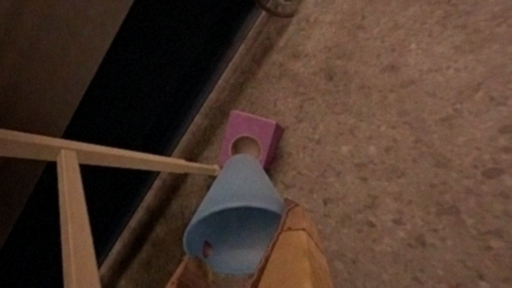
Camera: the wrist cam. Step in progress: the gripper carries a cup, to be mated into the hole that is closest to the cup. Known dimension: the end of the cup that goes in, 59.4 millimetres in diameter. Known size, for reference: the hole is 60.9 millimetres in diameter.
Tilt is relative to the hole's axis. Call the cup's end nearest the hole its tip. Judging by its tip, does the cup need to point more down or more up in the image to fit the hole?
down
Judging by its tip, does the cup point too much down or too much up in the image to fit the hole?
up
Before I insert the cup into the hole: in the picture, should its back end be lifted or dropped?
Lifted
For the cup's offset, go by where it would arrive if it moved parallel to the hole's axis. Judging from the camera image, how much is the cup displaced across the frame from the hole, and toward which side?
14 mm toward the right
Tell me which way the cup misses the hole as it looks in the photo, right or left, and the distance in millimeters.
Right, 14 millimeters
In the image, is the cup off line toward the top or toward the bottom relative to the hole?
Toward the top
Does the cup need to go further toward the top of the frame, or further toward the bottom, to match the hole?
Further toward the bottom
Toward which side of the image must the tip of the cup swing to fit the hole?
Right
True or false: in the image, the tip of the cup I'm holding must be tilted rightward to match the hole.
True
